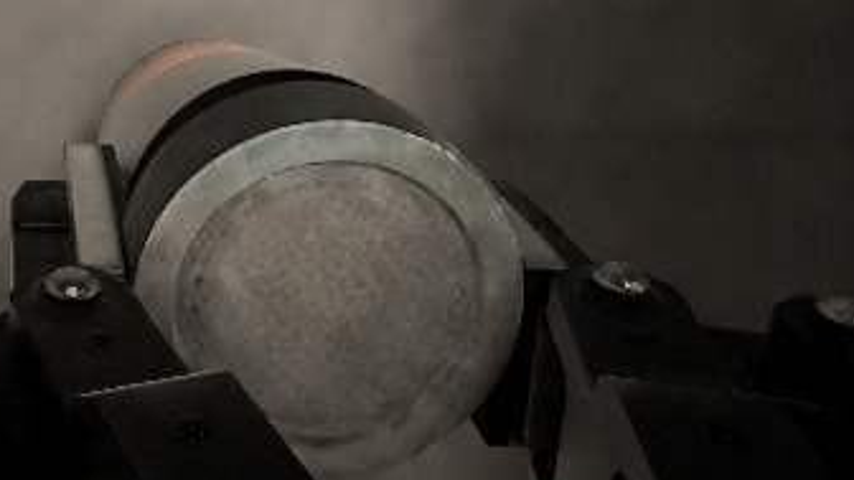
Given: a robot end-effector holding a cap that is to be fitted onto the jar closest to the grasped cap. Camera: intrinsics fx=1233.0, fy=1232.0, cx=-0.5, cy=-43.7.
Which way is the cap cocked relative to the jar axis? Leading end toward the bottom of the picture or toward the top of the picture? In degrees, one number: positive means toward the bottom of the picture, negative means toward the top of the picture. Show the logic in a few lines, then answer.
Leading end at [298, 251]
10 mm back along its center line: [321, 295]
If it were straight, that would be at [316, 272]
The difference has a component of 23.9 px toward the bottom of the picture
At about 9.63 px/mm, that's 23.9 / 9.63 = 2.5 mm
Its rear end leans asin(2.5 / 10) = 14° that way, so its leading end points toward the top of the picture
=> -14
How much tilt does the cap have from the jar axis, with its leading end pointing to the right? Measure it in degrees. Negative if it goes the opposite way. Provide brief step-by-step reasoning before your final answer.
Leading end at [298, 251]
10 mm back along its center line: [321, 295]
If it were straight, that would be at [316, 272]
The difference has a component of 5.7 px to the right
At about 9.69 px/mm, that's 5.7 / 9.69 = 0.6 mm
Its rear end leans asin(0.6 / 10) = 3° that way, so its leading end points to the left
=> -3
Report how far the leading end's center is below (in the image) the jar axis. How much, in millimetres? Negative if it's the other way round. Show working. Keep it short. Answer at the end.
Leading end at [298, 251], jar at [291, 240]
Gap along the axis ≈ 6.5 mm
Pushed straight on, it lands at [287, 239]
Its miss has a component of 0.5 px toward the top of the picture
Scale that way ≈ 8.54 px/mm
Offset = 0.5 / 8.54 = 0.1 mm
=> -0.1
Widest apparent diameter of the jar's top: 348 px
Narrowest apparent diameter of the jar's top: 337 px
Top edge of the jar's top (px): [290, 67]
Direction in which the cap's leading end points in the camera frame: [-0.01, -0.22, 0.97]
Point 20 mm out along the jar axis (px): [327, 280]
